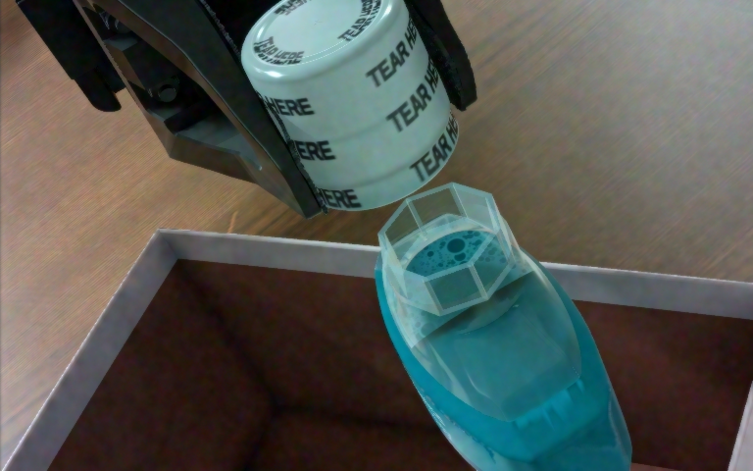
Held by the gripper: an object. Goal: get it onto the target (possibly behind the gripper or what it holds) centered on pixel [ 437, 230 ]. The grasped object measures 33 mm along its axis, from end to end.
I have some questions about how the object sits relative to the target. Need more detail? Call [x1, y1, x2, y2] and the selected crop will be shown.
[110, 0, 580, 470]
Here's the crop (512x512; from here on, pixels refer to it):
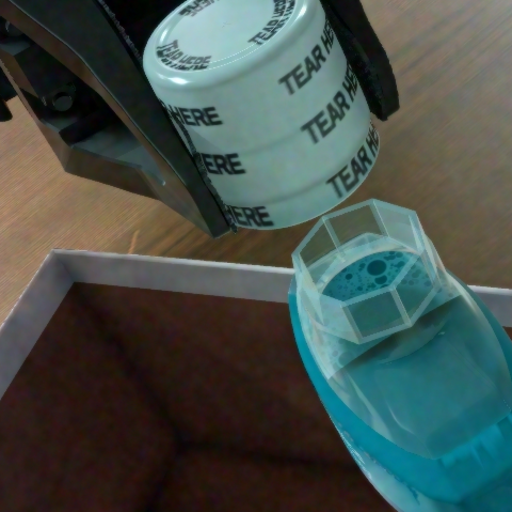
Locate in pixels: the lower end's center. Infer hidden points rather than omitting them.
[297, 171]
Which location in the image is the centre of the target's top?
[356, 251]
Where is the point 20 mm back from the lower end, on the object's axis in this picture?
[254, 83]
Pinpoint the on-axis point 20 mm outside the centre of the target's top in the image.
[321, 176]
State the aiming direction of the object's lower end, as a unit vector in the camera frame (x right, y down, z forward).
[0.36, 0.71, 0.60]
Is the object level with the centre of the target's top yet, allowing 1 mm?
No
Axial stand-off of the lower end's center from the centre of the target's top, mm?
21 mm
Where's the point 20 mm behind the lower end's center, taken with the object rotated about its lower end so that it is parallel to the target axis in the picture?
[257, 89]
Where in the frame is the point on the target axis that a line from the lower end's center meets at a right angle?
[319, 172]
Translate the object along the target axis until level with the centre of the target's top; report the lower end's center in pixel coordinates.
[335, 249]
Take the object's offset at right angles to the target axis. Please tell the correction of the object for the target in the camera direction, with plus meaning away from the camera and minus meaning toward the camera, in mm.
-3 mm
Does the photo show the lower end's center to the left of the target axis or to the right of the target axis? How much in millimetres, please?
3 mm left
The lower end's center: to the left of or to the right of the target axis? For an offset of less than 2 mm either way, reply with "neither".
Left
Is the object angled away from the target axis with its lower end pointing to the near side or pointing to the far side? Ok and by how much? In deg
5.8° to the near side
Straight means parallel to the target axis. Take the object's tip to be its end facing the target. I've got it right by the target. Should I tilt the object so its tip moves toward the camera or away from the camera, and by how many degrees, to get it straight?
Tip away from the camera, 5.8°
